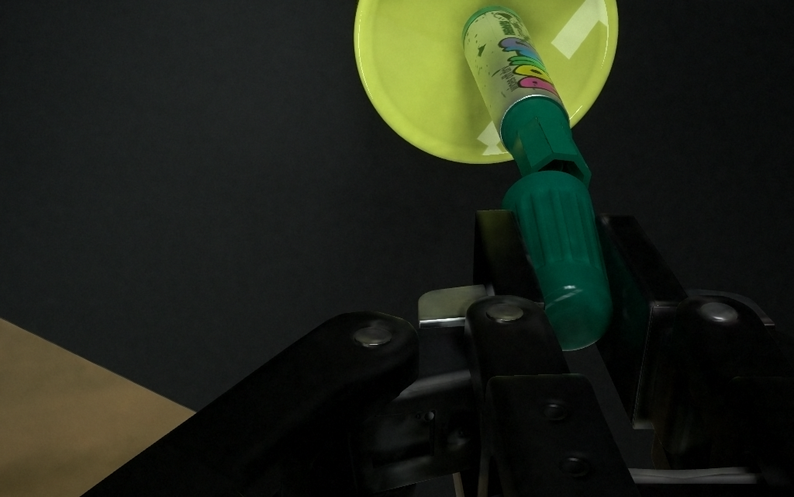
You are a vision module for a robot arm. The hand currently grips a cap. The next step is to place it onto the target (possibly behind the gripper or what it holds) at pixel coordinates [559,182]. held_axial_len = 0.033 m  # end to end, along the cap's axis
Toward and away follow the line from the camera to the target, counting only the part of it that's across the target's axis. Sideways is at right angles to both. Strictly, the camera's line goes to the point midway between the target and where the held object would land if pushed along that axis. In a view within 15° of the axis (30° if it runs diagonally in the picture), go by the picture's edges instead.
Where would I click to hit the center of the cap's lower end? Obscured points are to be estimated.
[544, 207]

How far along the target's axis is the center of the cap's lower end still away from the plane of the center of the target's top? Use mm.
9 mm

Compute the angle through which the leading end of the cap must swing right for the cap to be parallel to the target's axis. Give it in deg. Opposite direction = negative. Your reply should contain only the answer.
-6

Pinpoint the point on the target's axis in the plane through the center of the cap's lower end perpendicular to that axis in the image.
[568, 201]

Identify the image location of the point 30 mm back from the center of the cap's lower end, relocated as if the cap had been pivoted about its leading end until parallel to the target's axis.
[575, 284]

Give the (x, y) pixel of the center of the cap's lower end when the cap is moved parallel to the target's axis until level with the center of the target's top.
[537, 187]

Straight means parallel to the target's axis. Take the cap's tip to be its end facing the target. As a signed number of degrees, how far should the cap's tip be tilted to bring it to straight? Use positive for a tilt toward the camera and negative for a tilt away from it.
-10°

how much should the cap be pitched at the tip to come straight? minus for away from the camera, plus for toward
-10°
